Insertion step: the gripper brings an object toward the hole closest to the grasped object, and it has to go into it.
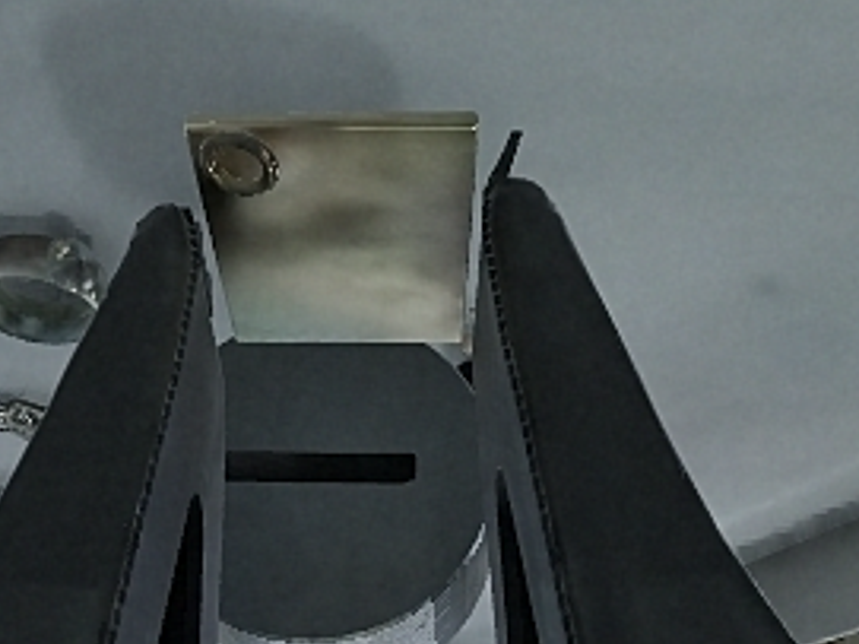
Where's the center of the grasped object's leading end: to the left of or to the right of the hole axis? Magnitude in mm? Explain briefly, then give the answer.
Leading end at (349, 338), hole at (314, 467)
Gap along the axis ≈ 32.5 mm
Pushed straight in, it lands at (374, 483)
Its miss has a component of 54.7 px right
Scale that way ≈ 9.35 px/mm
Offset = 54.7 / 9.35 = 5.9 mm
=> 5.9 mm right
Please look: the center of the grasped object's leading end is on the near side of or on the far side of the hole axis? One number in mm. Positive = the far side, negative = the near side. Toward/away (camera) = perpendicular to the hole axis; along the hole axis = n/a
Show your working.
Leading end at (349, 338), hole at (314, 467)
Gap along the axis ≈ 32.5 mm
Pushed straight in, it lands at (374, 483)
Its miss has a component of 28.8 px to the near side
Scale that way ≈ 8.55 px/mm
Offset = 28.8 / 8.55 = 3.4 mm
=> -3.4
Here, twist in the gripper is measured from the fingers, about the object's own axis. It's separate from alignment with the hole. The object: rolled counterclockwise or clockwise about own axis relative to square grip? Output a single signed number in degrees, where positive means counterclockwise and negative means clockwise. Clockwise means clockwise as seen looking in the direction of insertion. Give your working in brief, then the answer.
Across its leading end, its midline runs from (239, 339) to (460, 336)
Square in the fingers, that would run from (239, 343) to (460, 333)
So it's rolled about 2° clockwise
=> -2
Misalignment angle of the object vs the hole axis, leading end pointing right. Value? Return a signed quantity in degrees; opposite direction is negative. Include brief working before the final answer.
Leading end at (349, 338)
20 mm back along its center line: (324, 203)
If it were straight, that would be at (325, 201)
The difference has a component of 2.0 px left
At about 14.32 px/mm, that's 2.0 / 14.32 = 0.1 mm
Its back end leans asin(0.1 / 20) = 0° that way
=> 0
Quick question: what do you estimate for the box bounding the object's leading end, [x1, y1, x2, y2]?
[239, 329, 460, 346]
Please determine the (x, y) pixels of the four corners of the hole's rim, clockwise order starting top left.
(217, 450), (416, 453), (416, 484), (213, 480)
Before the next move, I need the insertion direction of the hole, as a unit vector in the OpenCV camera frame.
[0.08, 0.58, 0.81]
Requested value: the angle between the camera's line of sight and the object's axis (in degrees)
28
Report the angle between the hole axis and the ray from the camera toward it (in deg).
24
